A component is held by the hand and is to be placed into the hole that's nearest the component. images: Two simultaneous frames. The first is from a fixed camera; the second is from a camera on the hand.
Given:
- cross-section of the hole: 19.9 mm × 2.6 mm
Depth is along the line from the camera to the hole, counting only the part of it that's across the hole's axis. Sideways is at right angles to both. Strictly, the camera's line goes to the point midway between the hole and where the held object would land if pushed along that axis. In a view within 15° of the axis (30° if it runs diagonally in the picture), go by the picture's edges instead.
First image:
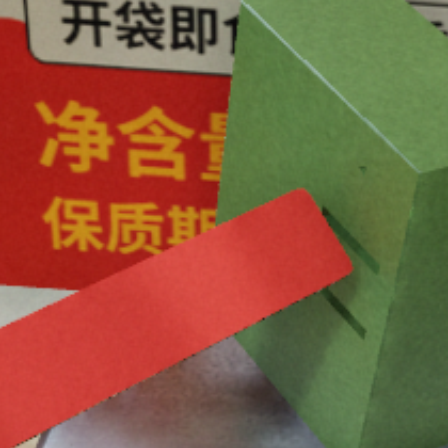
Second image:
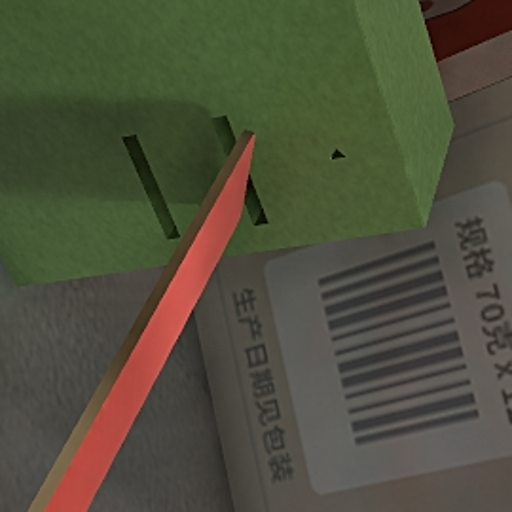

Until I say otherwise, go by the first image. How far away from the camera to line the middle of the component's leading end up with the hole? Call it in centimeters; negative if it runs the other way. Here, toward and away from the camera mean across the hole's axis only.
0.04
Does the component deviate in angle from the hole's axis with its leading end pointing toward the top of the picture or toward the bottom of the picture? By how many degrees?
9.6° up
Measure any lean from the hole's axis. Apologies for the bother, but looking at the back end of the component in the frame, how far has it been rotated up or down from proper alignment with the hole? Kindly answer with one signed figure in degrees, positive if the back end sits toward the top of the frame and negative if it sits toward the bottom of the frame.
-9.6°
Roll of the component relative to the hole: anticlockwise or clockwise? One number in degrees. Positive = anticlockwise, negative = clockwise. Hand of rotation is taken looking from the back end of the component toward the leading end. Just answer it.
-30.7
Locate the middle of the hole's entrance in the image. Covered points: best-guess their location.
(349, 240)
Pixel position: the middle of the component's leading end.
(328, 229)
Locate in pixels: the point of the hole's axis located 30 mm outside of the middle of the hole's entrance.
(212, 277)
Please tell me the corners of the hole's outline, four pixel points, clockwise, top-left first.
(323, 205), (380, 265), (377, 276), (321, 216)
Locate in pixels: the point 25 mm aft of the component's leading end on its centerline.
(221, 282)
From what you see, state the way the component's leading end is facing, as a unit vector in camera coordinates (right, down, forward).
[0.76, -0.44, 0.48]
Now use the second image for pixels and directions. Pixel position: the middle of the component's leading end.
(243, 173)
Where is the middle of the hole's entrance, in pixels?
(240, 172)
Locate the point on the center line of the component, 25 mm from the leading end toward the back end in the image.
(182, 285)
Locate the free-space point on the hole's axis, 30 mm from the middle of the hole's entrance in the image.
(179, 283)
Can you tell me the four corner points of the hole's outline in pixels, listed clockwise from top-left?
(210, 118), (226, 115), (268, 223), (253, 226)
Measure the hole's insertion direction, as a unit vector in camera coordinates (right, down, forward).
[0.33, -0.57, 0.75]
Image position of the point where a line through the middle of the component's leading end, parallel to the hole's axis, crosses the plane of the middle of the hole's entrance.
(250, 159)
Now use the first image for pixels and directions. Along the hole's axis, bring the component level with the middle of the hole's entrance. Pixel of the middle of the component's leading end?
(346, 224)
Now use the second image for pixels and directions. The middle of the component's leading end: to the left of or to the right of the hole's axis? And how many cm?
0.05 cm right
